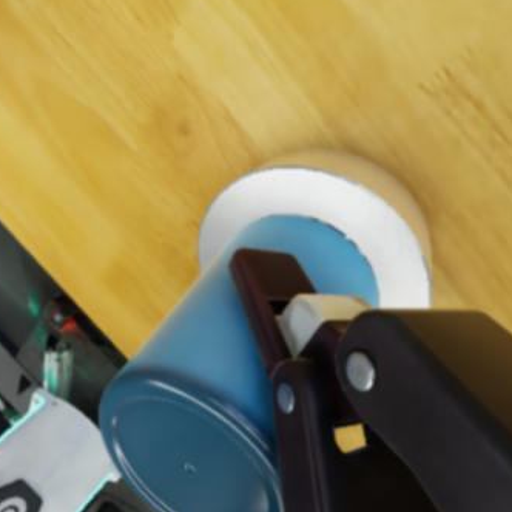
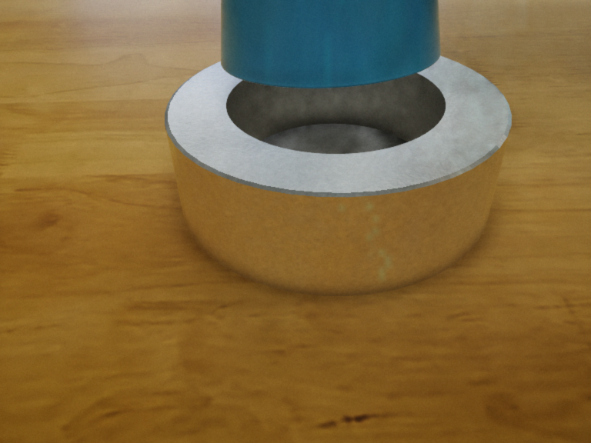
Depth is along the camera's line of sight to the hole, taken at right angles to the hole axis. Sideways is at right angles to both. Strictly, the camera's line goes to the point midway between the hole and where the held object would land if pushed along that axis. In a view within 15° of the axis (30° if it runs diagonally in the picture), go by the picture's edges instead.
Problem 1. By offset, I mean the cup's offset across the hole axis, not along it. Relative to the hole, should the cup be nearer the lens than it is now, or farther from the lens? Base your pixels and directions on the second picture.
Nearer
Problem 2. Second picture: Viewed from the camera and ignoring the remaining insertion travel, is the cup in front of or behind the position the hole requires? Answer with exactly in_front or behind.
behind
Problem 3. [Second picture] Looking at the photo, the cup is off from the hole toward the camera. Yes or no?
No
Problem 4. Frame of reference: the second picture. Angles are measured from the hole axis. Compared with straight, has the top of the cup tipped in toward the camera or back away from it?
It has tipped 6 degrees back away from the camera.
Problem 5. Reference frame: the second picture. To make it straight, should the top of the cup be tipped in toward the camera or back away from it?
It should be tipped 6 degrees in toward the camera.
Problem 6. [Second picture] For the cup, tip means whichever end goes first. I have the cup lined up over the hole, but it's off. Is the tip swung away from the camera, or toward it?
Toward the camera.
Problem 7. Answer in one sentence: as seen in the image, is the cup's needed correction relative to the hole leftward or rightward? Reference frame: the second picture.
Its needed correction is rightward.
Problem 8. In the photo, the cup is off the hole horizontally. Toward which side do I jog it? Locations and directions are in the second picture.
The right side
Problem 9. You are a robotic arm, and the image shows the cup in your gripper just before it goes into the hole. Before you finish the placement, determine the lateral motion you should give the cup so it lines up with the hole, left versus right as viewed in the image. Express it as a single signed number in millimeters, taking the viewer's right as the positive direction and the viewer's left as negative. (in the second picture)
+2.2 mm
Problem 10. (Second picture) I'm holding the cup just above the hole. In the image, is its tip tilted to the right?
Yes
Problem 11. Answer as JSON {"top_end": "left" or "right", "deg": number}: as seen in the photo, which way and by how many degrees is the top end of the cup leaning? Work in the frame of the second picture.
{"top_end": "left", "deg": 2}
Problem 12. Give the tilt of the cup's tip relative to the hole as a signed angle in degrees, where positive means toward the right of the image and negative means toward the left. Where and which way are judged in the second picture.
+2°
